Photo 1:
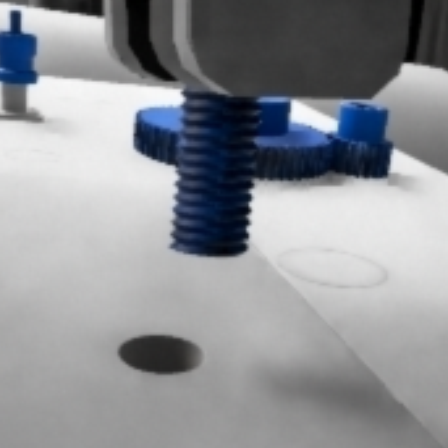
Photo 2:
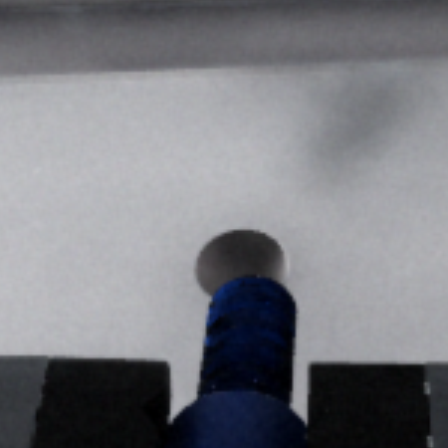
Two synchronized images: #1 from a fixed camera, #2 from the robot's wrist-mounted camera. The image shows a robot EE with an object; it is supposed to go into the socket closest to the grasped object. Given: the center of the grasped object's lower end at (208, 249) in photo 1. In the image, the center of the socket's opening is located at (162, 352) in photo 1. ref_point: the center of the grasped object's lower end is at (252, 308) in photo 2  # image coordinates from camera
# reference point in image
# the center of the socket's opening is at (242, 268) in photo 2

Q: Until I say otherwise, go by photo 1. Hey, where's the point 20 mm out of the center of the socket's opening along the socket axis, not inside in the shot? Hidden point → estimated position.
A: (178, 171)
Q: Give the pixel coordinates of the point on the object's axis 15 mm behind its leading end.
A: (221, 101)
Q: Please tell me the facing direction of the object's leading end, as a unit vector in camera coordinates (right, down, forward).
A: [-0.12, 0.97, 0.23]
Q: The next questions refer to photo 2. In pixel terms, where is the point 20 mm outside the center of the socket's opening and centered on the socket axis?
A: (256, 395)
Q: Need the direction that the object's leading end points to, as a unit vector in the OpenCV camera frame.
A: [0.01, -0.55, 0.83]
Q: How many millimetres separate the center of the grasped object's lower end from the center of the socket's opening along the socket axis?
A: 12 mm
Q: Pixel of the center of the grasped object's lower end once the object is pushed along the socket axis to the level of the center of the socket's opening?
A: (244, 236)
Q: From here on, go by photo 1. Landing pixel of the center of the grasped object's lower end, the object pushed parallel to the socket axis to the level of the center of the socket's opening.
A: (198, 352)
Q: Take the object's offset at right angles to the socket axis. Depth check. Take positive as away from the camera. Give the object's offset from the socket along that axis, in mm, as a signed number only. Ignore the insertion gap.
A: +1
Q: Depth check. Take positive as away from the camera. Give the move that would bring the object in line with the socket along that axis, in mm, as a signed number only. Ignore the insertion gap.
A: -1
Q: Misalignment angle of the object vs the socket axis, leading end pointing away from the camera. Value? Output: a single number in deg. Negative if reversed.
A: -7
